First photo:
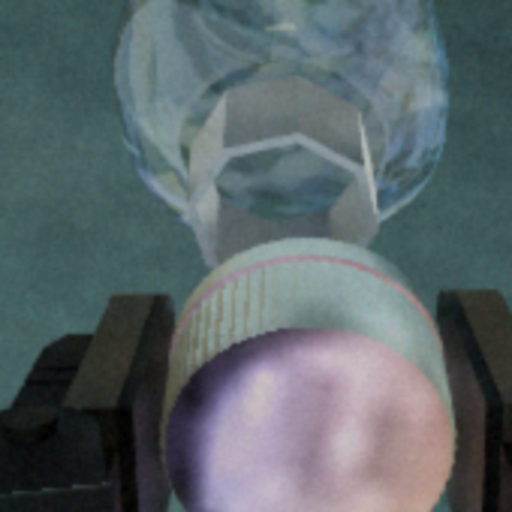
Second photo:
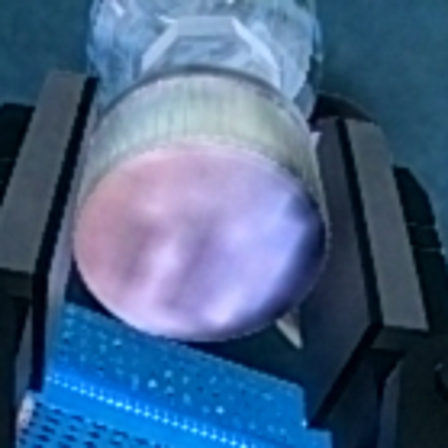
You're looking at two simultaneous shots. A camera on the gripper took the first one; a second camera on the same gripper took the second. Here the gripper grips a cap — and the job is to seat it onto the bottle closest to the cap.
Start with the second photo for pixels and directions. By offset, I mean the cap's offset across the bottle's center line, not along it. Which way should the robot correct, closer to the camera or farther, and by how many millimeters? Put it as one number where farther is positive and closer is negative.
+0.8 mm

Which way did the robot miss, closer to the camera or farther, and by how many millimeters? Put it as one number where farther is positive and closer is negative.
-0.8 mm

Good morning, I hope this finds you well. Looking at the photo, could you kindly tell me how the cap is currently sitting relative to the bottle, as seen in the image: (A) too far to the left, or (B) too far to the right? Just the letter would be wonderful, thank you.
A

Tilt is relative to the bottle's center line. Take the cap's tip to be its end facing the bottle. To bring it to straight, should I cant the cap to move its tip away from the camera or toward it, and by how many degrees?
Tip away from the camera, 9°

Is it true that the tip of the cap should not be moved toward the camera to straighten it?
Yes

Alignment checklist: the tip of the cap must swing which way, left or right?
left
